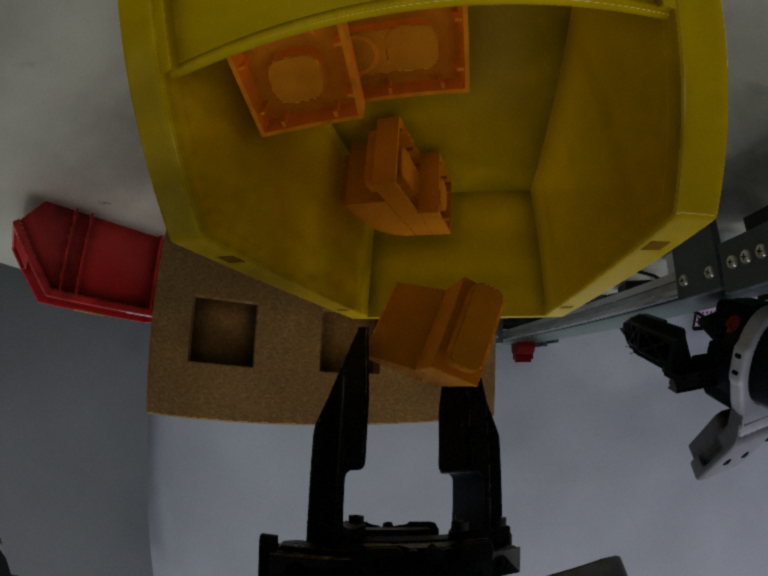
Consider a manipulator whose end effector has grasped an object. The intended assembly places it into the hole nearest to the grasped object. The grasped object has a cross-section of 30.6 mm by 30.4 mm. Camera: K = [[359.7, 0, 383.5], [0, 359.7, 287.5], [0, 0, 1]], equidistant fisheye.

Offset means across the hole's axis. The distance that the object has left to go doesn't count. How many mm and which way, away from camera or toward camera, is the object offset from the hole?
3 mm away from the camera.
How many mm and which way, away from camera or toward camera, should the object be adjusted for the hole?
3 mm toward the camera.
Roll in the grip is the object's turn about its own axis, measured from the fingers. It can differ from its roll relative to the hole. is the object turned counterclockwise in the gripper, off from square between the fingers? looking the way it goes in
no
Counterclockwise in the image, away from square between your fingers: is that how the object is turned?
No
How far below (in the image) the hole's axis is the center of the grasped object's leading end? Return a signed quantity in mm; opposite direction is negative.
+1
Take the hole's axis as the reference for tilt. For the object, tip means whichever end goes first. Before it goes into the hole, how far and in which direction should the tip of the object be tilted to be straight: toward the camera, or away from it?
13° toward the camera
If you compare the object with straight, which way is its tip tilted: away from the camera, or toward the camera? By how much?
Away from the camera, 13 degrees
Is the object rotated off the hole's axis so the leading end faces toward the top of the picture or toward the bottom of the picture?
down
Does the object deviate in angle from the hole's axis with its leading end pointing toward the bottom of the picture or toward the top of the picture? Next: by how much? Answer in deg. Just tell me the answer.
down, 5 deg
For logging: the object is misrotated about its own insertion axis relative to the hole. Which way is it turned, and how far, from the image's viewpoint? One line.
clockwise 22 degrees
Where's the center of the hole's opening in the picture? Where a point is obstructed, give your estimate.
(351, 342)
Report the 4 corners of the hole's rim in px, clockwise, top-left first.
(322, 308), (381, 314), (379, 374), (319, 371)
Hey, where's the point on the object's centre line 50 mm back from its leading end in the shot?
(454, 315)
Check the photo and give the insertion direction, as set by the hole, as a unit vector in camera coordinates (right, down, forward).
[-0.39, 0.18, 0.90]
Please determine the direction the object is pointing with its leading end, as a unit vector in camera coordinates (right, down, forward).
[-0.16, 0.25, 0.95]
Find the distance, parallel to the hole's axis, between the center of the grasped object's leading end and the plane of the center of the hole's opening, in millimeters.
70 mm
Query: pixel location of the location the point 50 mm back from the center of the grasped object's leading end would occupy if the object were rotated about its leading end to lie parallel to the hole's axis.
(491, 327)
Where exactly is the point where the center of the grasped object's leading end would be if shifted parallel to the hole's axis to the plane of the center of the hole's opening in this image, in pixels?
(356, 343)
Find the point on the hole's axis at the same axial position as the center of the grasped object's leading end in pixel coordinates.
(405, 335)
